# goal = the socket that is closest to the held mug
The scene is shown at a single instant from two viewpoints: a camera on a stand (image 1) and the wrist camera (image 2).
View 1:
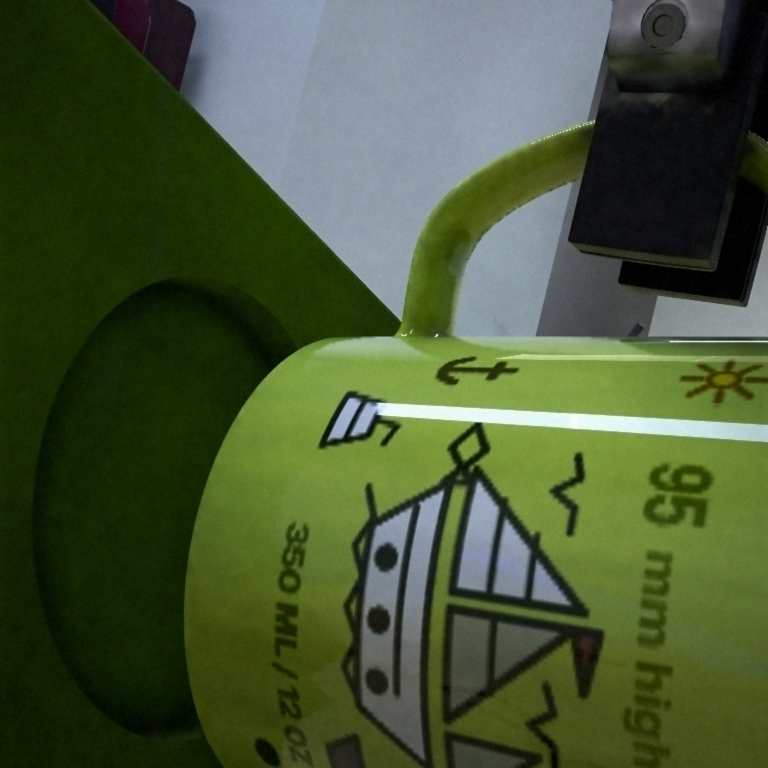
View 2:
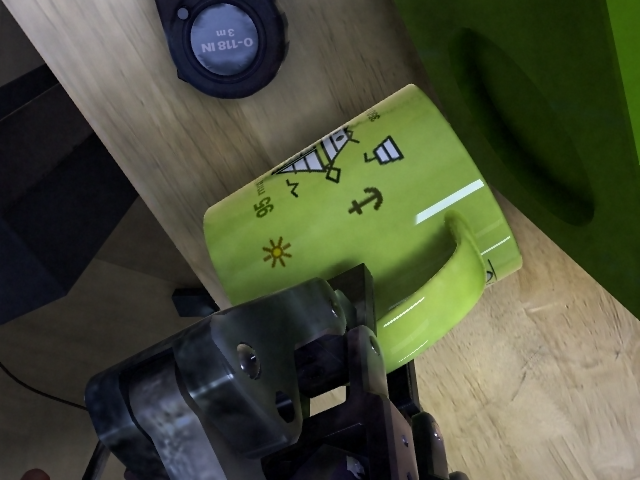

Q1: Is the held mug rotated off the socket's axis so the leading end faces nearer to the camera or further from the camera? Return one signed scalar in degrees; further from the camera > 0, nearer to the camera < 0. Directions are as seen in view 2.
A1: -3.7
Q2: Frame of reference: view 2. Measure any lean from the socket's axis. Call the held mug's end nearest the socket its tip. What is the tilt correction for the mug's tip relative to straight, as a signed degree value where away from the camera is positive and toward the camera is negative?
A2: +3.7°
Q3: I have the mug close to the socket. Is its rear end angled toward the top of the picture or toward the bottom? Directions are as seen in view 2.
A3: Top
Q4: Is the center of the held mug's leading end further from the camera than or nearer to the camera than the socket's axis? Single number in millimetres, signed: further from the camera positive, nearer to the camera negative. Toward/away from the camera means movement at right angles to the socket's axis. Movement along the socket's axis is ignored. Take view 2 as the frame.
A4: 13.3
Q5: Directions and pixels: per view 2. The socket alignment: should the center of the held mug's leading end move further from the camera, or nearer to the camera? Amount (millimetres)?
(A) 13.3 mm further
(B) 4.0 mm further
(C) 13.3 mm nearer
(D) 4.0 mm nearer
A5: C
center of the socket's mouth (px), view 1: (213, 501)
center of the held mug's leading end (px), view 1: (334, 561)
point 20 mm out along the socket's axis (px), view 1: (301, 503)
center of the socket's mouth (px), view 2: (515, 130)
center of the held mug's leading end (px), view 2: (465, 175)
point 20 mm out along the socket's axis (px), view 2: (469, 160)
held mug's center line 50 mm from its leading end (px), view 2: (356, 239)
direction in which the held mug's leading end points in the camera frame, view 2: [0.85, -0.51, -0.14]
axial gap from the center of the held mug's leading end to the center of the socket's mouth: 21.9 mm
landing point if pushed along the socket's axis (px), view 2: (512, 143)
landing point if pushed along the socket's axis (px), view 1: (240, 556)
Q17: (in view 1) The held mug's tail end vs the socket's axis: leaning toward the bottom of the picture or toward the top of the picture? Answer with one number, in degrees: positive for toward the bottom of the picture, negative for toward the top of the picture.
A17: 4.7
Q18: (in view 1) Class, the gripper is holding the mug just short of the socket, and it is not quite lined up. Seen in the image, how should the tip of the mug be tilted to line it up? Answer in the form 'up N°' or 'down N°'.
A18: down 4.7°
